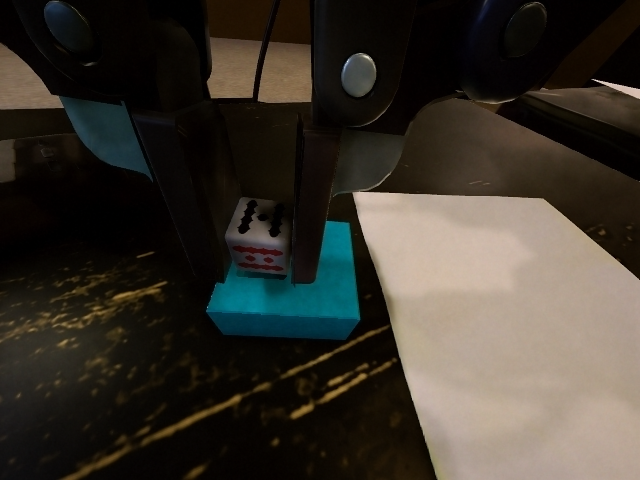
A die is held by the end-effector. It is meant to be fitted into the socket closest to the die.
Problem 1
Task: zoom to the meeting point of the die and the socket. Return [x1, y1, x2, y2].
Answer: [180, 150, 350, 320]
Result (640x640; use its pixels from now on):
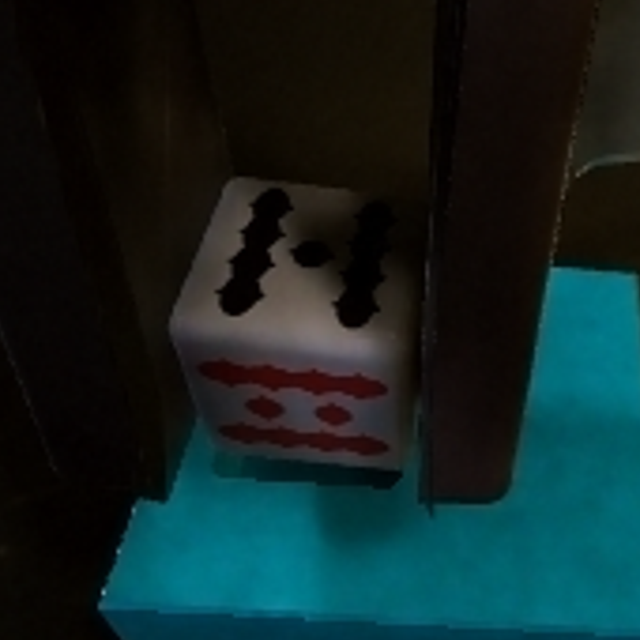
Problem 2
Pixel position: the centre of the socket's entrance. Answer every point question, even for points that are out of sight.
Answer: (320, 405)
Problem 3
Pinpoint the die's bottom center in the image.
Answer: (328, 387)
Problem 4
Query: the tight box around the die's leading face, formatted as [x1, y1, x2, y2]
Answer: [204, 307, 434, 478]
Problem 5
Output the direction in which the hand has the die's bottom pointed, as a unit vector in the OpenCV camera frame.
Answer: [-0.13, 0.64, 0.76]
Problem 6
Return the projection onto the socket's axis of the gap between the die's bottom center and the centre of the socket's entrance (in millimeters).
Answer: 12.1 mm
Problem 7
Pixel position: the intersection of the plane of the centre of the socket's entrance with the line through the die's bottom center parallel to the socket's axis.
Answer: (337, 461)
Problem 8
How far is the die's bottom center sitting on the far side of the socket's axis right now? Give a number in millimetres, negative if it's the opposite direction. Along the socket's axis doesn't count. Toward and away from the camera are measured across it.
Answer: -6.8
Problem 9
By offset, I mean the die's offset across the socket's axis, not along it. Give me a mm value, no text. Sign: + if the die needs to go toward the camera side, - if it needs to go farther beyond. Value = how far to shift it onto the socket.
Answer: -6.8
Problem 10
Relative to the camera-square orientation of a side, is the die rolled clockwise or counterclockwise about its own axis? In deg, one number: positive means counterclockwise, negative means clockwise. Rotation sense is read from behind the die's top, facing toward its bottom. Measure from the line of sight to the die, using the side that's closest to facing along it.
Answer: -16
